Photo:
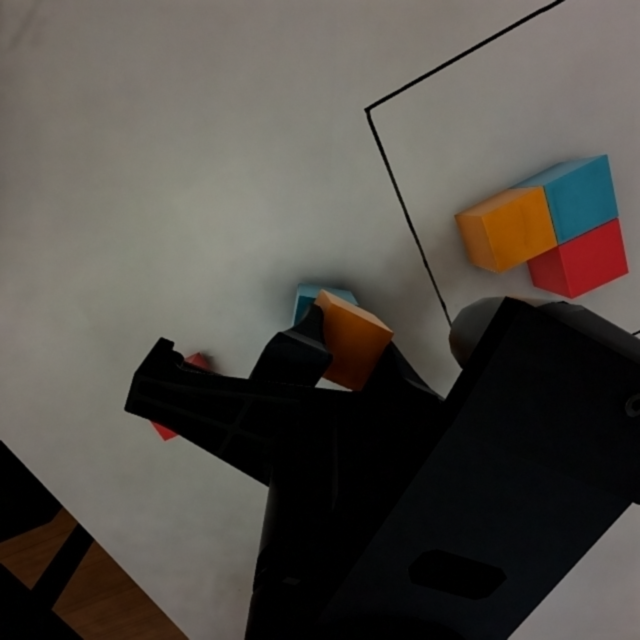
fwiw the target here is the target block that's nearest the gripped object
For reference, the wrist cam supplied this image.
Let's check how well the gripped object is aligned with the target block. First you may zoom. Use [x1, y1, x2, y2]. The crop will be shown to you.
[250, 210, 410, 370]
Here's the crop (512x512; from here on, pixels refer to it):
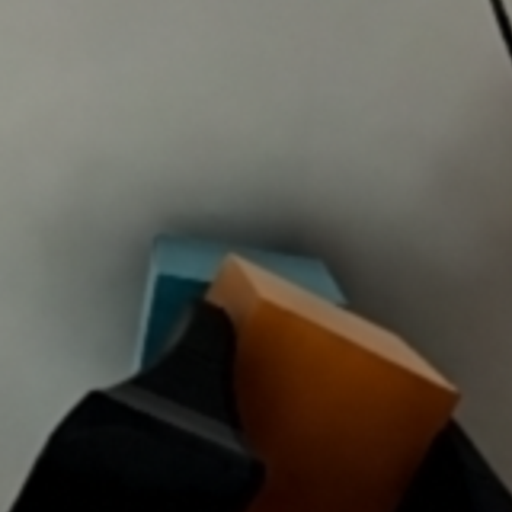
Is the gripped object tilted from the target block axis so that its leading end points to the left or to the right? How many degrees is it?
Left, 4.2 deg
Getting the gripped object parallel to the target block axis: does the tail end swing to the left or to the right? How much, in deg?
Left, 4.2 deg
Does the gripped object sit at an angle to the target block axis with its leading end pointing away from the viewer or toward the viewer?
Away
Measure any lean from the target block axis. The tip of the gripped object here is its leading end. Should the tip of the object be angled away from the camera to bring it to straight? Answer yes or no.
no
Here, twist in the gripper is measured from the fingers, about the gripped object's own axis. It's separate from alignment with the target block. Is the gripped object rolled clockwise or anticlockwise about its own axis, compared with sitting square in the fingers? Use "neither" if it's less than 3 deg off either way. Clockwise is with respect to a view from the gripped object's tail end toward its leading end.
neither
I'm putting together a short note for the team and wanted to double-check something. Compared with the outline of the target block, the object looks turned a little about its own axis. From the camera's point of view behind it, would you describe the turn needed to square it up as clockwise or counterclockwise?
Counterclockwise
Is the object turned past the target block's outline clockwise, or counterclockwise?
clockwise
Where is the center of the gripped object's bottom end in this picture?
(269, 380)
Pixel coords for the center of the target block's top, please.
(235, 382)
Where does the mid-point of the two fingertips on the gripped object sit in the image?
(299, 379)
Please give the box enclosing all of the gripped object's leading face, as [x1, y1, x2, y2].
[138, 250, 399, 499]
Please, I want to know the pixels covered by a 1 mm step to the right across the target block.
4.8
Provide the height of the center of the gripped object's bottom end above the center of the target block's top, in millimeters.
3.1 mm
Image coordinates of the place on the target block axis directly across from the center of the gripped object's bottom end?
(236, 387)
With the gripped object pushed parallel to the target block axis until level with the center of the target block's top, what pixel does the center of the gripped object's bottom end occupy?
(267, 375)
